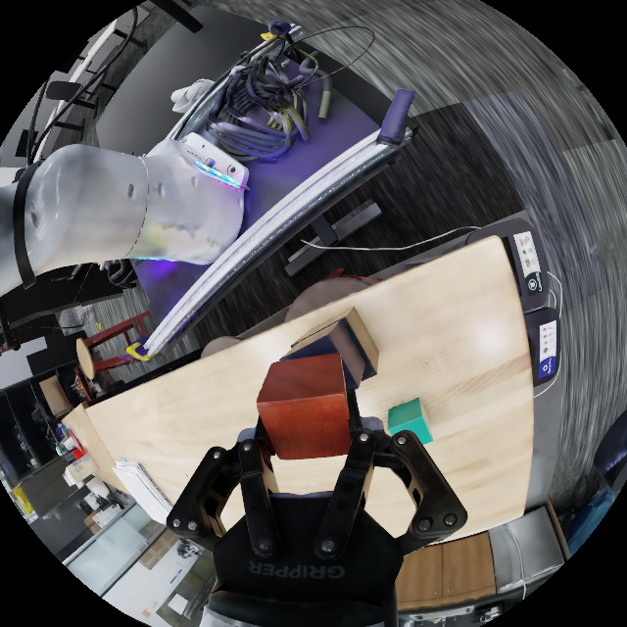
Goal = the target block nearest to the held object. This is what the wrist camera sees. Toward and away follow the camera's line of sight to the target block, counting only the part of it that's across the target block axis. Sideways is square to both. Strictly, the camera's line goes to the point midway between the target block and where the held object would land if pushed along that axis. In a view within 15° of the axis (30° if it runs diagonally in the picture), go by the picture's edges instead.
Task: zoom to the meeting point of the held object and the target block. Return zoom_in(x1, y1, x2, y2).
zoom_in(260, 280, 410, 430)
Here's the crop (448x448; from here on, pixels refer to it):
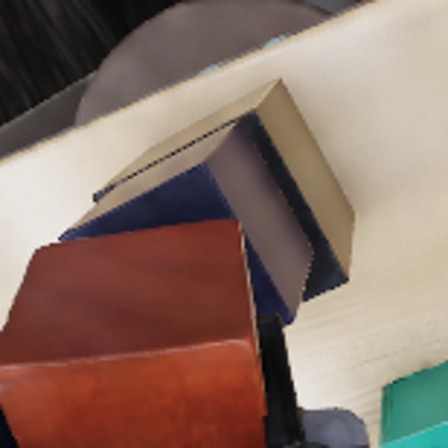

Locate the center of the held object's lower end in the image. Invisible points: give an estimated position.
(155, 317)

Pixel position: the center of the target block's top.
(172, 281)

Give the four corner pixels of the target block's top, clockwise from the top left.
(56, 238), (205, 162), (296, 324), (144, 381)

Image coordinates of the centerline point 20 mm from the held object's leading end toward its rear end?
(150, 365)

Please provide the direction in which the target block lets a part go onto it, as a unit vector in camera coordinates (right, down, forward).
[0.29, -0.19, 0.94]

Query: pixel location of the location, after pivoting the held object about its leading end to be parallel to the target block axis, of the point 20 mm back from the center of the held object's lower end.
(129, 356)

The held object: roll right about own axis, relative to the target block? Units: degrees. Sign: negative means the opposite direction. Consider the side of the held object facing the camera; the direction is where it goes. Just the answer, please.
21

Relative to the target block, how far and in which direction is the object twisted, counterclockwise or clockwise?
It's twisted 21° clockwise.

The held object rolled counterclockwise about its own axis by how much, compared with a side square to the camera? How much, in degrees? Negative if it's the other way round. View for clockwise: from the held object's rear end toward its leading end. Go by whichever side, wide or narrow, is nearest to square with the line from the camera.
15

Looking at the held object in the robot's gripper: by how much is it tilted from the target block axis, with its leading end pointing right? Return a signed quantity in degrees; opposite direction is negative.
-15

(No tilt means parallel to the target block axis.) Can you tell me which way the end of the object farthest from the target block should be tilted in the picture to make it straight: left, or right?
Left
